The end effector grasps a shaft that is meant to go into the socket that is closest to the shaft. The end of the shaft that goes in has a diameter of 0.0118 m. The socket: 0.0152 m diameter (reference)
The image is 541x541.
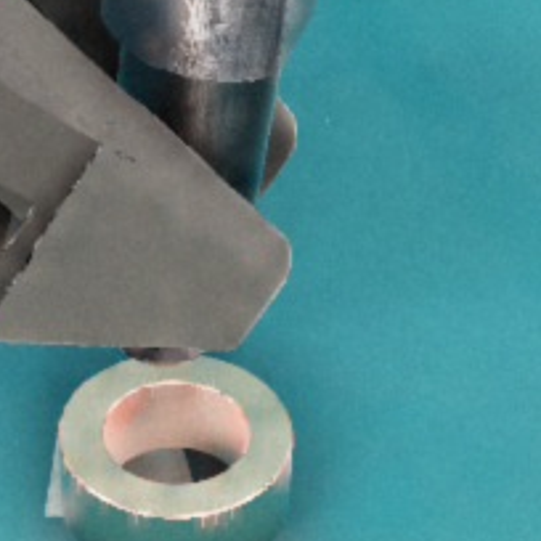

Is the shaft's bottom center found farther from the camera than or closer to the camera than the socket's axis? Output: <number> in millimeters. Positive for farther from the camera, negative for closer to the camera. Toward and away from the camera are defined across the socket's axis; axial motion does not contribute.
+3.7

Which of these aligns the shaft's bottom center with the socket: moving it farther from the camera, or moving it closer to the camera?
closer
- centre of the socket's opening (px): [175, 431]
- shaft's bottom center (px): [156, 335]
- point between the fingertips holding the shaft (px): [249, 193]
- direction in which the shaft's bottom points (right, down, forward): [-0.19, 0.66, 0.73]
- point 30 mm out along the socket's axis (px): [177, 212]
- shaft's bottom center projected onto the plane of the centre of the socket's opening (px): [156, 407]
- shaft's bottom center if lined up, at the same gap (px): [176, 360]
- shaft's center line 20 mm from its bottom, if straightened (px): [156, 184]
